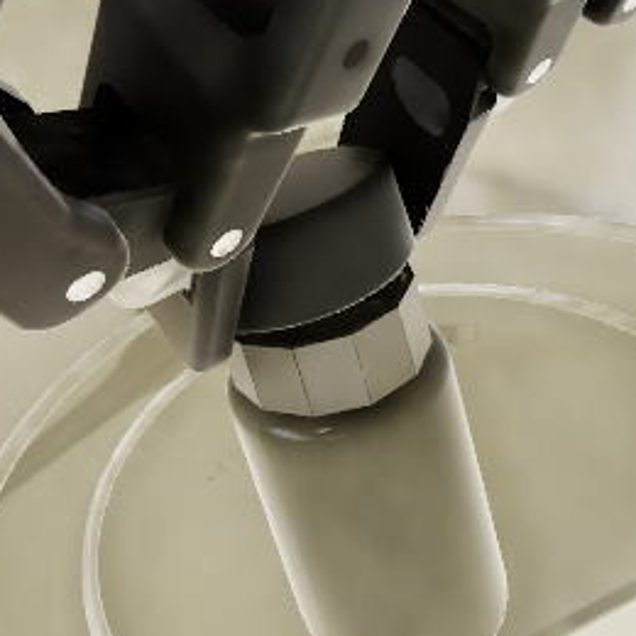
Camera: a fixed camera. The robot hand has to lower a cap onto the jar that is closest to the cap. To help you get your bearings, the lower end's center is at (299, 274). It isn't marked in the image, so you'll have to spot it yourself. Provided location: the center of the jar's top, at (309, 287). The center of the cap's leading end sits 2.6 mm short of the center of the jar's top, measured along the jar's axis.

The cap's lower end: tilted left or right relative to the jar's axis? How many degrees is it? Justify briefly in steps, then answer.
Lower end at (299, 274)
10 mm back along its center line: (280, 224)
If it were straight, that would be at (284, 225)
The difference has a component of 3.1 px left
At about 5.59 px/mm, that's 3.1 / 5.59 = 0.6 mm
Its top leans asin(0.6 / 10) = 3° that way, so its lower end points right
Answer: Right, 3°
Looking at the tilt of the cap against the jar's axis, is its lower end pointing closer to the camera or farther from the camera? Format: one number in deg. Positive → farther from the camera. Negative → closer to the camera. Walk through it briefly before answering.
If it were straight, the cap would be seen about 62° from end-on
It's seen about 68° from end-on
Its top leans 68 - 62 = 6° farther from the camera, so its lower end points closer to the camera
Answer: -6
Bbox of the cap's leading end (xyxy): [189, 222, 417, 337]
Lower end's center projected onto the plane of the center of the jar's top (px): (302, 286)
